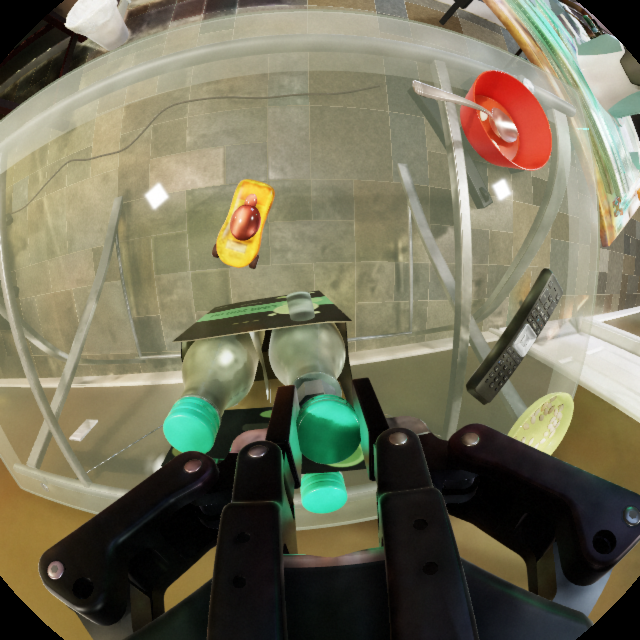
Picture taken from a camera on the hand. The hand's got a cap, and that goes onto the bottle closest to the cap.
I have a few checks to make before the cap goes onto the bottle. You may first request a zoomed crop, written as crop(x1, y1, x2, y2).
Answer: crop(260, 360, 380, 480)
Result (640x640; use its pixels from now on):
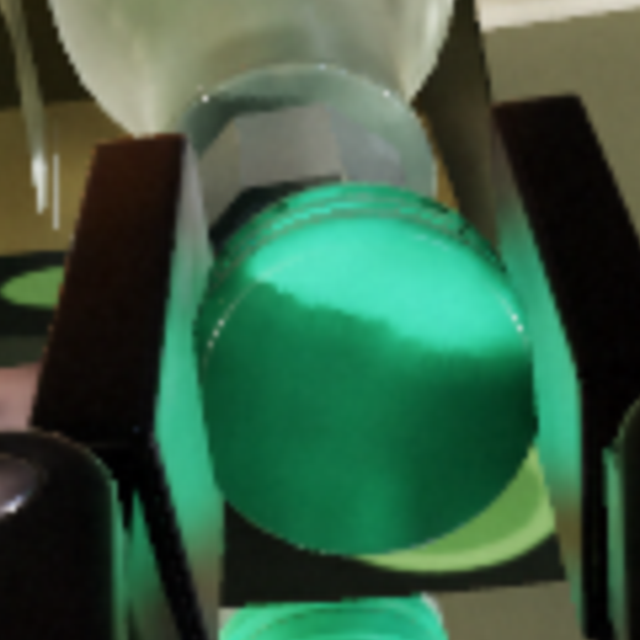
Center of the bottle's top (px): [309, 278]
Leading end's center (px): [356, 337]
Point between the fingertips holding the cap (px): [350, 219]
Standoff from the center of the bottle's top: 0.0060 m
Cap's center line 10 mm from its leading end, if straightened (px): [374, 417]
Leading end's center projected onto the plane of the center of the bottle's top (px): [346, 294]
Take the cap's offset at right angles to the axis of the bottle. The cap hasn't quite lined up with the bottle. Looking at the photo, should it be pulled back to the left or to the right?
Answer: It should be pulled back to the left.
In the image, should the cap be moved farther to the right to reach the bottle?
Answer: No
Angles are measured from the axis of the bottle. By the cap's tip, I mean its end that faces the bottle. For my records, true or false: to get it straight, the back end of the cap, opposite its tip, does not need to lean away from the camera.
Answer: False
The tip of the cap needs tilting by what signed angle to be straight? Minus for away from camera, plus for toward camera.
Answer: +21°
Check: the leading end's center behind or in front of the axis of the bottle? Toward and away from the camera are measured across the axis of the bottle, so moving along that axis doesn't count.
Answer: Behind
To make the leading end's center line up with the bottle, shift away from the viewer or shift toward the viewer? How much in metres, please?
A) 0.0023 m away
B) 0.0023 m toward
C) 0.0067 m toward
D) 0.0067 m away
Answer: B
